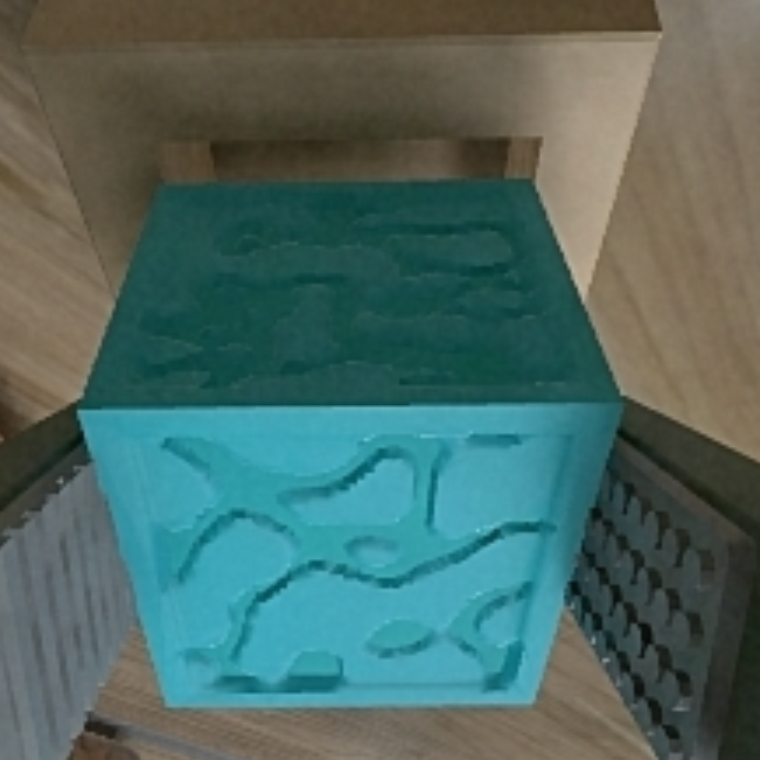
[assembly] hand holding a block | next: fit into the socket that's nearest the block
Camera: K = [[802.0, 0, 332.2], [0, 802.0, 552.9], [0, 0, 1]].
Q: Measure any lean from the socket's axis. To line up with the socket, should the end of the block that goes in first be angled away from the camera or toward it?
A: toward
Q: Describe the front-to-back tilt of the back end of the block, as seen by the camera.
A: Leaning toward the camera
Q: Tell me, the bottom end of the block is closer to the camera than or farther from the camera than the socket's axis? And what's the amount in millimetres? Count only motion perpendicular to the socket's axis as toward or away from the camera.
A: Farther, 0.3 mm
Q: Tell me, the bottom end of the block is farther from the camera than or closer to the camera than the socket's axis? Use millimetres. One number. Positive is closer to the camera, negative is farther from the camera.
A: -0.3
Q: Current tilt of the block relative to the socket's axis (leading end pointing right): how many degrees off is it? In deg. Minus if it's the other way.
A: -3
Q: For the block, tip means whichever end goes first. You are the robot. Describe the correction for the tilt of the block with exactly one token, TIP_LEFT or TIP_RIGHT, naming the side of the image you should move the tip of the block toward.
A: TIP_RIGHT
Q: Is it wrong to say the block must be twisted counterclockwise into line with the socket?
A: No
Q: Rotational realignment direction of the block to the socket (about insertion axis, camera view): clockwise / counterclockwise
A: counterclockwise
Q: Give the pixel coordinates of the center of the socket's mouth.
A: (350,291)
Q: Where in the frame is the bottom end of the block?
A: (345,344)
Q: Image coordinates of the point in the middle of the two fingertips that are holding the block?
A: (346,447)
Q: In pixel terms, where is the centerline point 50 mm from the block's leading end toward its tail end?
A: (349,586)
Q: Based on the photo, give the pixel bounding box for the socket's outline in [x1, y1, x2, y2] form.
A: [153, 137, 543, 400]
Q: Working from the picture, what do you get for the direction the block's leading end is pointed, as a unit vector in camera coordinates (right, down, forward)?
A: [0.00, -0.73, 0.68]
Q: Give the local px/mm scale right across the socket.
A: 6.1
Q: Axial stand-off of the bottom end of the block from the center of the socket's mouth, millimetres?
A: 11.3 mm
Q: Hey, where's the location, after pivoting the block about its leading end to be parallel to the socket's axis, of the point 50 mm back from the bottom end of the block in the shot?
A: (325,638)
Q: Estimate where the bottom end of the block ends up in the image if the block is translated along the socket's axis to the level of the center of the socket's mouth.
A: (349,293)
